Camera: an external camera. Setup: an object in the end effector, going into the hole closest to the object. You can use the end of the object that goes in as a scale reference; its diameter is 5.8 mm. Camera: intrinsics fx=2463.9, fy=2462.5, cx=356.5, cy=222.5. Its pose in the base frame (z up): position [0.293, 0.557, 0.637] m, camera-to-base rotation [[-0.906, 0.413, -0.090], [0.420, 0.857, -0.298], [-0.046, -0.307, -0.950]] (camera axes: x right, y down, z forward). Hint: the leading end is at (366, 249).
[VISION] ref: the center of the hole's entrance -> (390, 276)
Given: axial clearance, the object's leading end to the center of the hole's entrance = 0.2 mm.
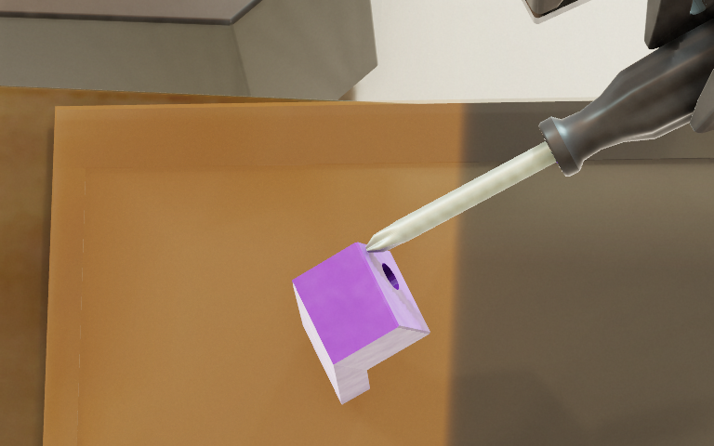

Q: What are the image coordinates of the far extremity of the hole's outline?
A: (394, 274)

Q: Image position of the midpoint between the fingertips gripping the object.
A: (689, 81)

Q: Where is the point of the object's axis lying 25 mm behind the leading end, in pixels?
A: (455, 202)

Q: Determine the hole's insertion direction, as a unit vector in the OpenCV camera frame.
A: [-0.83, 0.50, 0.26]

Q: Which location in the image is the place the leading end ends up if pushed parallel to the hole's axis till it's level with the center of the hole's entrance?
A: (366, 250)

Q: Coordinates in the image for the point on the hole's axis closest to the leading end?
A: (391, 275)

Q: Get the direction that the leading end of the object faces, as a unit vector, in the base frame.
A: [0.98, 0.00, -0.20]

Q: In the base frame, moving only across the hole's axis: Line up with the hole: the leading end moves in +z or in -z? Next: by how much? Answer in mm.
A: 9.2 mm -z

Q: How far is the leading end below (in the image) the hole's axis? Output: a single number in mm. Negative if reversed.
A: -8.8

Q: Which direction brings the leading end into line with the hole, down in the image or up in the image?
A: Down

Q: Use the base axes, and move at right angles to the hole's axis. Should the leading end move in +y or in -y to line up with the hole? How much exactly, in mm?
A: 6.2 mm +y

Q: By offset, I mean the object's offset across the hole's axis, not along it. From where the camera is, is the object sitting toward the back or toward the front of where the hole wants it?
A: front

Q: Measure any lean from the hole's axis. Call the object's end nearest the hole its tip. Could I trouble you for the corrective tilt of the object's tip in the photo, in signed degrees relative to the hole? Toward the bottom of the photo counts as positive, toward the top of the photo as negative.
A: +3°

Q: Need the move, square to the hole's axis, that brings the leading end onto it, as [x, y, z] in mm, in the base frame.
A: [-3.6, 6.2, -9.2]

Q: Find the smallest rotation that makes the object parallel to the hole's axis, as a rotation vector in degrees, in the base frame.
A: [0, 9, 0]

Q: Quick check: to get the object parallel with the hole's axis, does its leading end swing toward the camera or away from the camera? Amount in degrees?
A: 9 deg away
